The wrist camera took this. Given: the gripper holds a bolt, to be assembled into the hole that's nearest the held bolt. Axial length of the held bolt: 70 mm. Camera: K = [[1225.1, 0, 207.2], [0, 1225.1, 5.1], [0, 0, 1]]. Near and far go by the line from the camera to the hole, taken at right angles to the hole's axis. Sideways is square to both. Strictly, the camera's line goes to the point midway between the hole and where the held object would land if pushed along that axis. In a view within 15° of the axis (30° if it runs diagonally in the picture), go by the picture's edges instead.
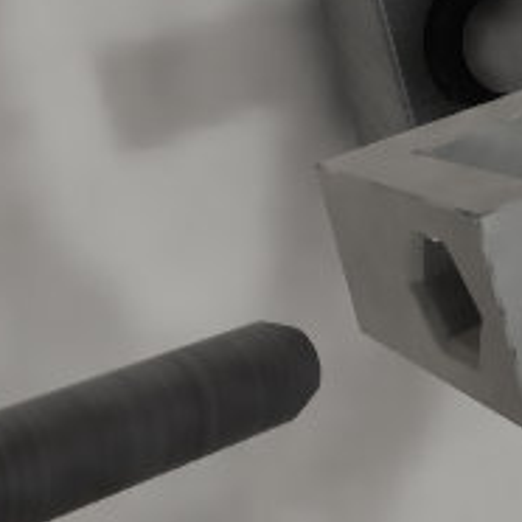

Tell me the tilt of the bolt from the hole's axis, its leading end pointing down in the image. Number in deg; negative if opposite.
1
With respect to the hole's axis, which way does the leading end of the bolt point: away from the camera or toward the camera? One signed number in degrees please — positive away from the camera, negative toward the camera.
22
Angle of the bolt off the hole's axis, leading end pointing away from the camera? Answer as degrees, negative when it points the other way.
22
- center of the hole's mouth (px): (442, 297)
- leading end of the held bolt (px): (298, 361)
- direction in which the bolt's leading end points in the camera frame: [0.79, -0.10, 0.61]
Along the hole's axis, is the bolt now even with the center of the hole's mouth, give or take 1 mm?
no
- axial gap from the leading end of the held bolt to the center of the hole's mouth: 13.5 mm
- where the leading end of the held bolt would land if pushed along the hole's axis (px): (444, 301)
